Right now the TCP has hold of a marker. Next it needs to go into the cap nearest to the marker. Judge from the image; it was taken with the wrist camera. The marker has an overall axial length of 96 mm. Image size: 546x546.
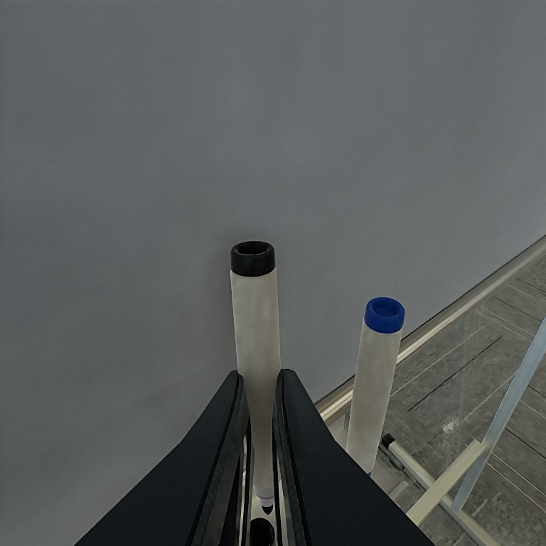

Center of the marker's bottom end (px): [268, 512]
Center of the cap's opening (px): [258, 534]
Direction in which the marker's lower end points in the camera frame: [0.03, 0.90, 0.44]
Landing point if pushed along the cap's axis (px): [268, 516]

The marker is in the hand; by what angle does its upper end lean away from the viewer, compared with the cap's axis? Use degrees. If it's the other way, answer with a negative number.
10

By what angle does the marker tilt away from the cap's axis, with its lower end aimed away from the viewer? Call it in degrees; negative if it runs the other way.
-10

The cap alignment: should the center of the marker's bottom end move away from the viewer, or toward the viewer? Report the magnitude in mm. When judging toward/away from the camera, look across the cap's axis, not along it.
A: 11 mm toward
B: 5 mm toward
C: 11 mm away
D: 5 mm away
B

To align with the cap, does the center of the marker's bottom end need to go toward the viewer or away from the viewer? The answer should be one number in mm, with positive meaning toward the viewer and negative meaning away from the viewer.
5

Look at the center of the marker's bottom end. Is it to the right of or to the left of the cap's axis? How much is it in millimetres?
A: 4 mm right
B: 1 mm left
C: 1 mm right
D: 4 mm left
A

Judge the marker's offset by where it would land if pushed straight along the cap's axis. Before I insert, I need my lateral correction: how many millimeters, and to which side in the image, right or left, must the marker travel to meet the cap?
4 mm, left

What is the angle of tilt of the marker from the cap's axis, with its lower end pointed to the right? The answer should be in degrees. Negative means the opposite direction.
-1
